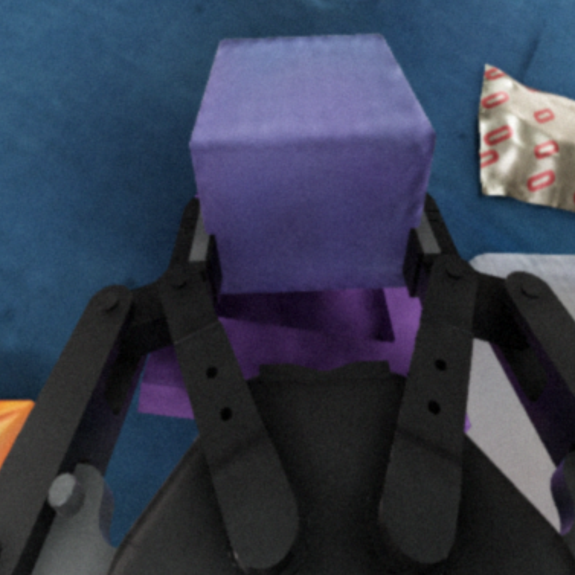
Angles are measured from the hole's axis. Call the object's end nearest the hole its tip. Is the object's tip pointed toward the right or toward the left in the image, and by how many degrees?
Toward the right, 13°
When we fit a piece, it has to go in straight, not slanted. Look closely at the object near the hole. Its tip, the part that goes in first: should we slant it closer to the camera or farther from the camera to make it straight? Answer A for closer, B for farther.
A
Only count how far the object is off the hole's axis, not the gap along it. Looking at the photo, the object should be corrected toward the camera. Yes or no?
Yes
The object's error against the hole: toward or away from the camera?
Away
